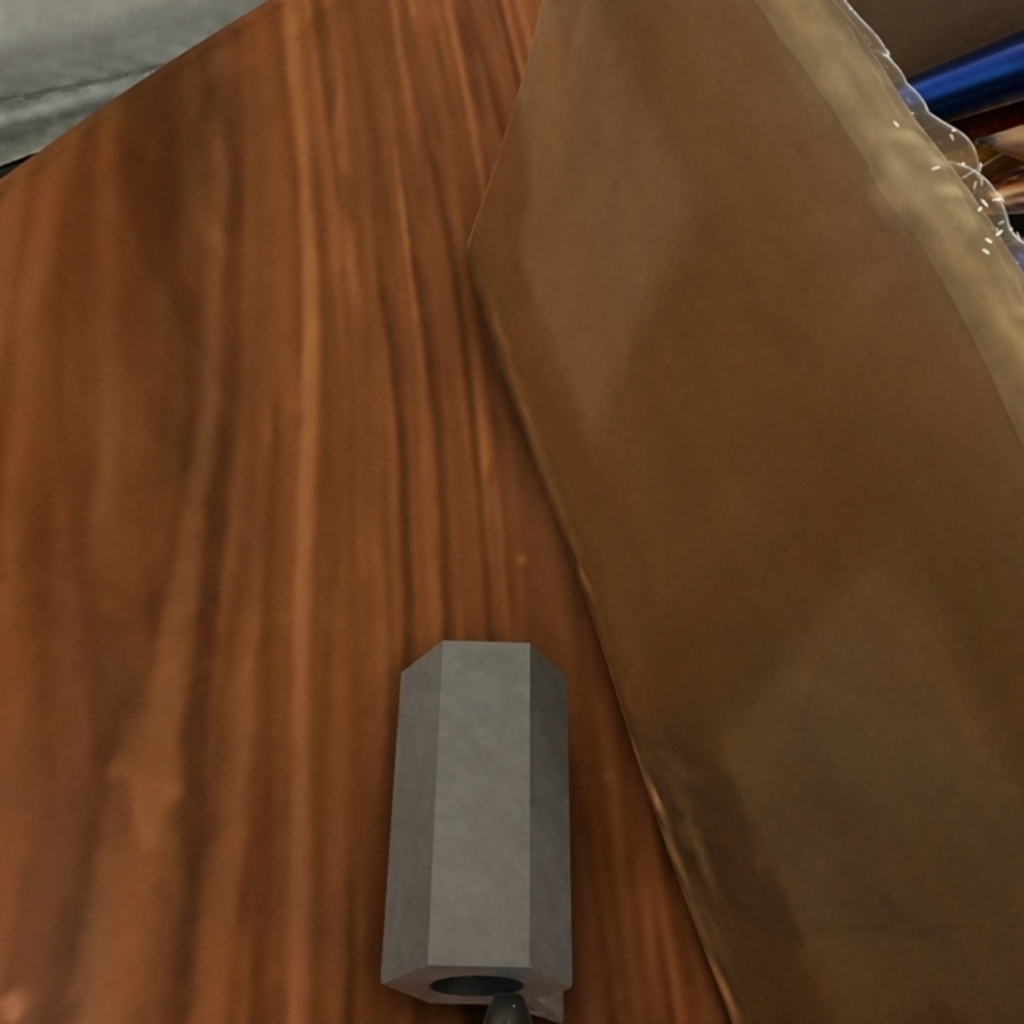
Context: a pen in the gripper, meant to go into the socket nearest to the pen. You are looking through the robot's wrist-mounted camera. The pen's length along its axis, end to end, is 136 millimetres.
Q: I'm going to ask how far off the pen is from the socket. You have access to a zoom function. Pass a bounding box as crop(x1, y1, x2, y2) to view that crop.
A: crop(350, 764, 610, 1024)
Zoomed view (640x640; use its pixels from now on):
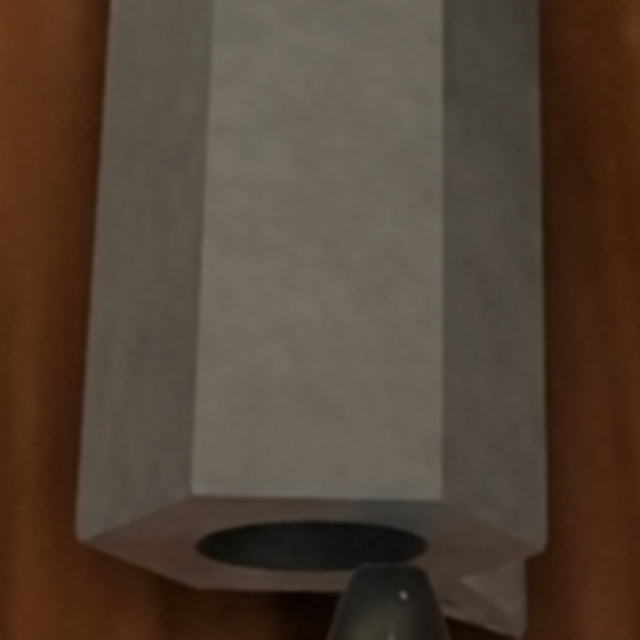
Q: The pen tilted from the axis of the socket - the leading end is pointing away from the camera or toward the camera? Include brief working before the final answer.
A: If it were straight, the pen would be seen about 78° from end-on
It's seen about 92° from end-on
Its tail end leans 92 - 78 = 14° away from the camera, so its leading end points toward the camera
Final answer: toward
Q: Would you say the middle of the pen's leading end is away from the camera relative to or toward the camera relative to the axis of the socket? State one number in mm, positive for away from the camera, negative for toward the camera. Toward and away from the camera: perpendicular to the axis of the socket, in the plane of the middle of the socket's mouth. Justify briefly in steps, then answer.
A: Leading end at [389, 564], socket at [311, 547]
Gap along the axis ≈ 1.2 mm
Pushed straight in, it lands at [390, 540]
Its miss has a component of 7.7 px toward the camera
Scale that way ≈ 4.6 px/mm
Offset = 7.7 / 4.6 = 1.7 mm
Final answer: -1.7
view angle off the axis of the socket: 78 deg
